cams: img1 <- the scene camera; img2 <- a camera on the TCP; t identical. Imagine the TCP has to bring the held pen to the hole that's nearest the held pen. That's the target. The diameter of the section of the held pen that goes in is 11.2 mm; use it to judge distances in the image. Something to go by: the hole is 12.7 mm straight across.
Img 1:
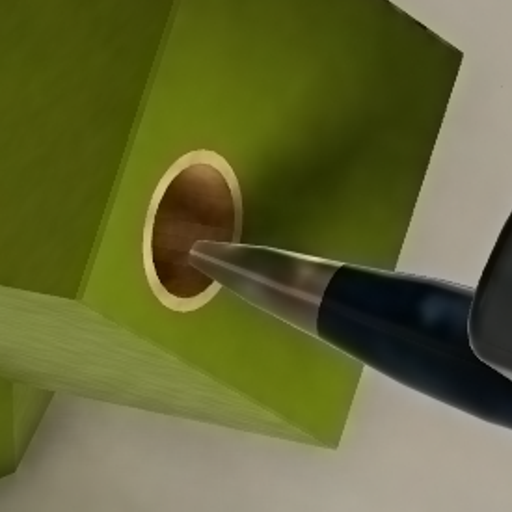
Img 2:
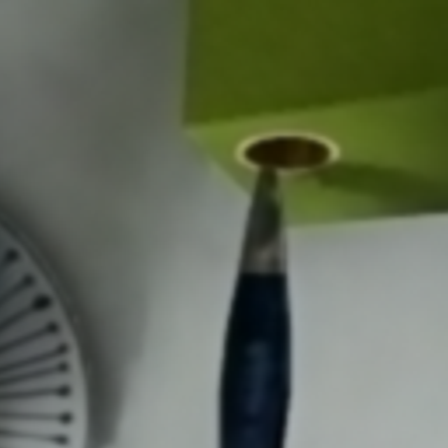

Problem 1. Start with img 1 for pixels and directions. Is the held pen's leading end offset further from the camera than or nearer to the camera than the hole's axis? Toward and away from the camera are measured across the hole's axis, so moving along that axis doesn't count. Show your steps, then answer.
Img 1: leading end at [194, 252], hole at [193, 230]
Img 2: leading end at [269, 165], hole at [287, 153]
Let g be the gap along the axis, d the offset away from img 1's camera, and s the offset downward in img 1
s ≈ 1.9 mm
In img 1 it looks 0.5 mm out along the axis: 0.81 g + 0.59 d = 0.5
In img 2 it looks -2.5 mm across the axis (right is positive): 0.51 d - 0.86 s = -2.5
Solving: g = 1.9 mm, d = -1.7 mm
Final answer: nearer
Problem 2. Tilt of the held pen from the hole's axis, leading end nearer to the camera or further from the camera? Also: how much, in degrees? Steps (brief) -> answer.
If it were straight, the held pen would be seen about 54° from end-on
It's seen about 67° from end-on
Its tail end leans 67 - 54 = 13° further from the camera, so its leading end points nearer to the camera
Final answer: 13 degrees nearer
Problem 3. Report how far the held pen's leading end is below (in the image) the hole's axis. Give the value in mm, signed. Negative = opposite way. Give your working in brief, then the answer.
Leading end at [194, 252], hole at [193, 230]
Gap along the axis ≈ 1.8 mm
Pushed straight in, it lands at [179, 249]
Its miss has a component of 20.8 px toward the bottom of the picture
Scale that way ≈ 10.71 px/mm
Offset = 20.8 / 10.71 = 1.9 mm
Final answer: +1.9
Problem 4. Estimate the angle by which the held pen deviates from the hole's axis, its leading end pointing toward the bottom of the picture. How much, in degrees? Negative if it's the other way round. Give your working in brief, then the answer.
Leading end at [194, 252]
20 mm back along its center line: [384, 319]
If it were straight, that would be at [369, 285]
The difference has a component of 30.6 px toward the bottom of the picture
At about 10.93 px/mm, that's 30.6 / 10.93 = 2.8 mm
Its tail end leans asin(2.8 / 20) = 8° that way, so its leading end points toward the top of the picture
Final answer: -8
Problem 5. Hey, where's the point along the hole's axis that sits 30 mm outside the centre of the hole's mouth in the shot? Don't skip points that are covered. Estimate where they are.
[456, 279]
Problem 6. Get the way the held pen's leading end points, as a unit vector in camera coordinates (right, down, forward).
[-0.87, -0.31, 0.38]
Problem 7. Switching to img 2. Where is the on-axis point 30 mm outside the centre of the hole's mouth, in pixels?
[273, 360]
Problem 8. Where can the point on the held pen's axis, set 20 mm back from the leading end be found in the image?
[260, 307]
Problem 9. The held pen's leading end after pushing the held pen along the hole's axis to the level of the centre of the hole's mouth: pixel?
[270, 152]
